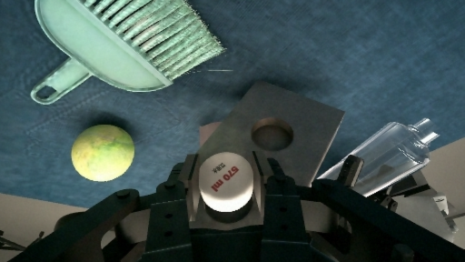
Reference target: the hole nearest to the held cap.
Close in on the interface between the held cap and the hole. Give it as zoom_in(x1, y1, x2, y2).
zoom_in(160, 122, 300, 262)
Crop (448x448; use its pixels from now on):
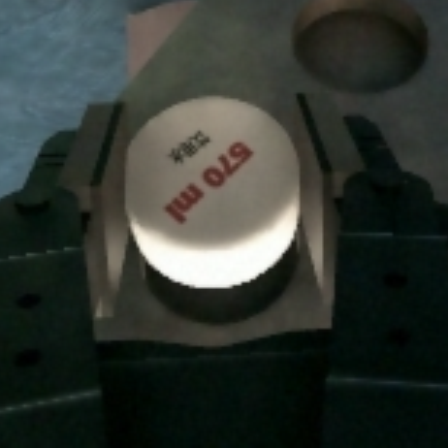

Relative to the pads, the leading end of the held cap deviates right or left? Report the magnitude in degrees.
2 degrees right

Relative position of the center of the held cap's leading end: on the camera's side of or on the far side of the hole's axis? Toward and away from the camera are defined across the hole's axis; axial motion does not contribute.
Camera's side
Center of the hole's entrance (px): [219, 245]
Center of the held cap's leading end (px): [215, 210]
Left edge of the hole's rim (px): [139, 259]
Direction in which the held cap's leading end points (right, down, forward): [0.05, 0.61, 0.79]
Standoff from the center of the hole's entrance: 30.3 mm
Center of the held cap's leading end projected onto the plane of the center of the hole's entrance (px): [224, 269]
